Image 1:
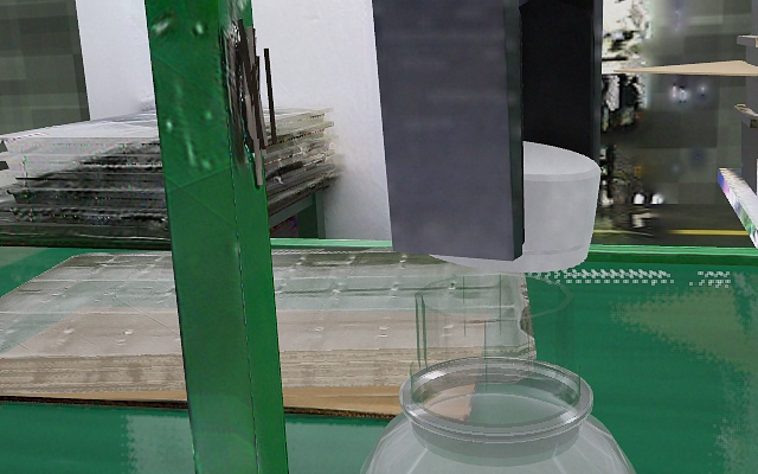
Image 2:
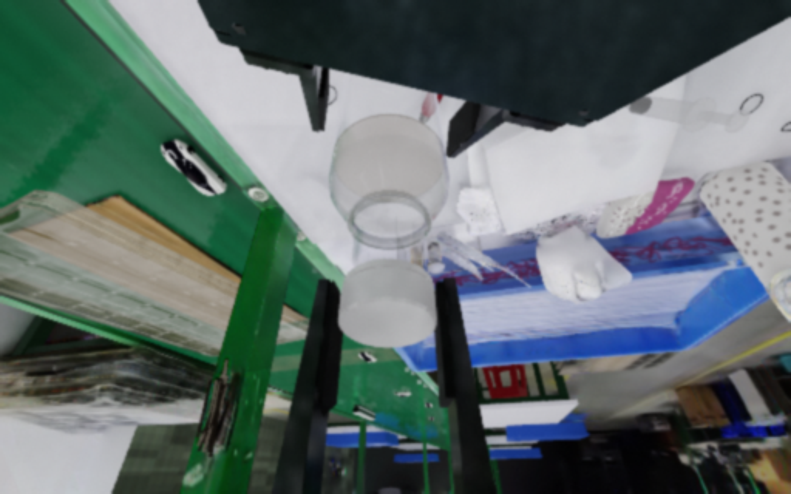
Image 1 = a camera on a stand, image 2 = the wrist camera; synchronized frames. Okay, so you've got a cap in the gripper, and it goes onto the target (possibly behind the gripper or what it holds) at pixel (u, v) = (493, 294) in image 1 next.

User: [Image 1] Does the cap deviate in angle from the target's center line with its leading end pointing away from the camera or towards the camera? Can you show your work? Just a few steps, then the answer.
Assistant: If it were straight, the cap would be seen about 76° from end-on
It's seen about 74° from end-on
Its back end leans 76 - 74 = 2° towards the camera, so its leading end points away from the camera
Final answer: away
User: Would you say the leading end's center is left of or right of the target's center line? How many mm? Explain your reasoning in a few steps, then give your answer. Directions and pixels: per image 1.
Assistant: Leading end at [493, 241], target at [493, 294]
Gap along the axis ≈ 11.4 mm
Pushed straight on, it lands at [494, 294]
Its miss has a component of 1.4 px right
Scale that way ≈ 4.81 px/mm
Offset = 1.4 / 4.81 = 0.3 mm
Final answer: 0.3 mm right
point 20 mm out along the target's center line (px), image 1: [491, 201]
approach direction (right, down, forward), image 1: [0.05, 0.97, 0.23]
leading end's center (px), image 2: [388, 287]
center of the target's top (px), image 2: [389, 264]
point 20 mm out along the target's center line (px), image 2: [389, 306]
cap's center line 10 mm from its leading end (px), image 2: [387, 307]
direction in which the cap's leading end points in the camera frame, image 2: [0.00, -0.74, 0.68]
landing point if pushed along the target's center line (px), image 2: [388, 264]
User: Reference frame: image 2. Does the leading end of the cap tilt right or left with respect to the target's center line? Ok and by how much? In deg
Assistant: 1° right
